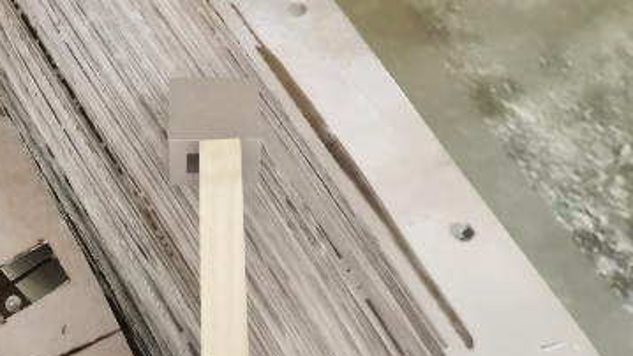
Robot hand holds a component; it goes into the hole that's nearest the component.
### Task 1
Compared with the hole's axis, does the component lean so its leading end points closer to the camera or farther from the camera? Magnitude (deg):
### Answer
closer, 12°
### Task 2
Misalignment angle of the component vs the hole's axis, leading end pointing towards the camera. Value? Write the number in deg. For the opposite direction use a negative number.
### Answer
12
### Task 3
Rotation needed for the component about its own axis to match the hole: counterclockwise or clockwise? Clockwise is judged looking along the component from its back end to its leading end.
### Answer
clockwise
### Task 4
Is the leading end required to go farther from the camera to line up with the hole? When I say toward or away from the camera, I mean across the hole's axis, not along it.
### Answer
yes
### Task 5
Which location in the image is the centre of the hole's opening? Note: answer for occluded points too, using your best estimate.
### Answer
[211, 163]
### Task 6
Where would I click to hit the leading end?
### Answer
[220, 144]
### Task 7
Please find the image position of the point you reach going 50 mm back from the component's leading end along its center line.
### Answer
[222, 272]
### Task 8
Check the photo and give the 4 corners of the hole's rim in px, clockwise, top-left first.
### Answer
[185, 153], [237, 153], [236, 172], [186, 173]
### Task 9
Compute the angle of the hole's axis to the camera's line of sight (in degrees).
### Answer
45°
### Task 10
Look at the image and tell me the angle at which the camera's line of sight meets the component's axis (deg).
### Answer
56°
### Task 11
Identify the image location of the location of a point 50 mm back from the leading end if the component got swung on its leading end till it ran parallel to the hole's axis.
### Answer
[223, 254]
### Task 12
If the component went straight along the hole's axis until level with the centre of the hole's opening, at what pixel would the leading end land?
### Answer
[219, 138]
